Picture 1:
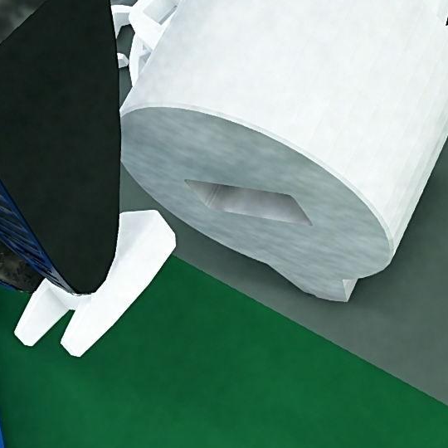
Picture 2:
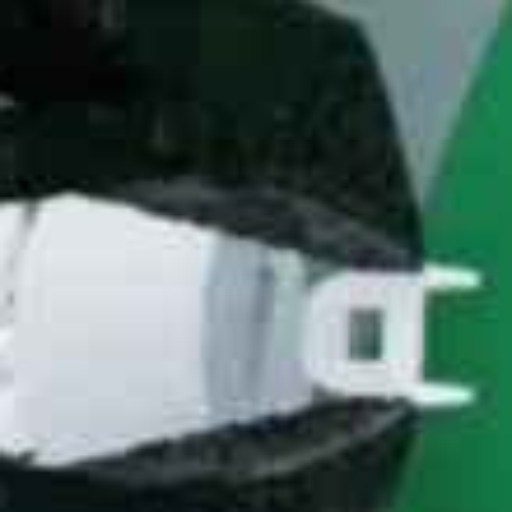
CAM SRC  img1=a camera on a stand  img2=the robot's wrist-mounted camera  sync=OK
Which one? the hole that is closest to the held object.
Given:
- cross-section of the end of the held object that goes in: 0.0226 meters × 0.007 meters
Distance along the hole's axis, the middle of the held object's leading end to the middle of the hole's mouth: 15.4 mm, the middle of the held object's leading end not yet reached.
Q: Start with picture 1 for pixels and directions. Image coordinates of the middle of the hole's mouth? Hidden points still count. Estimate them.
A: (246, 202)
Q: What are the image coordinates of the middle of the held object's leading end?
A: (150, 223)
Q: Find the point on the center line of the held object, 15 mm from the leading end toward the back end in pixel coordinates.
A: (96, 279)
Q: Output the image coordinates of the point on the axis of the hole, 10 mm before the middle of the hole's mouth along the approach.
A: (224, 245)
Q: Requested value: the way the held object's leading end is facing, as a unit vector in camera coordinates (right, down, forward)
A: [0.62, -0.70, 0.36]
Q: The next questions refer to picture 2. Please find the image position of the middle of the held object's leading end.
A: (312, 333)
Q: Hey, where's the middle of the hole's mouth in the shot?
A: (258, 329)
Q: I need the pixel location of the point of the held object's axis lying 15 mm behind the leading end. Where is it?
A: (387, 334)
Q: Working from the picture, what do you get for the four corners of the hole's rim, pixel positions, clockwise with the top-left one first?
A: (262, 251), (277, 274), (257, 406), (239, 388)
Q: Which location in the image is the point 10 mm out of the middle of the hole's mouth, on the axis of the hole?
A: (309, 330)
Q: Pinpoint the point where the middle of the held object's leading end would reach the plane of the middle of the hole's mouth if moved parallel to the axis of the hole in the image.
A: (229, 330)
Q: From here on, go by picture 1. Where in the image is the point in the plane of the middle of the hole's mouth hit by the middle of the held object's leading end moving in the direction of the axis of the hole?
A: (186, 154)
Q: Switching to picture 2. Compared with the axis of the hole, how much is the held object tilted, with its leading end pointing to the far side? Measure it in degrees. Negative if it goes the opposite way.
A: 16
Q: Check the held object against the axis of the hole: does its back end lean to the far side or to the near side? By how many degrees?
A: 16 deg to the near side
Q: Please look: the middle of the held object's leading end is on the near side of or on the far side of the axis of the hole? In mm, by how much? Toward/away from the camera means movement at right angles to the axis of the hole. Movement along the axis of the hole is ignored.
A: 16.0 mm to the near side
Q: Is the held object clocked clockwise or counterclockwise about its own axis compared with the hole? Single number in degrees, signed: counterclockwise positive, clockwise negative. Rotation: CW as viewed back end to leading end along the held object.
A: 18
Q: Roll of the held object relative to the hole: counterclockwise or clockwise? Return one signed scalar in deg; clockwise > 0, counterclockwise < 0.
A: -18
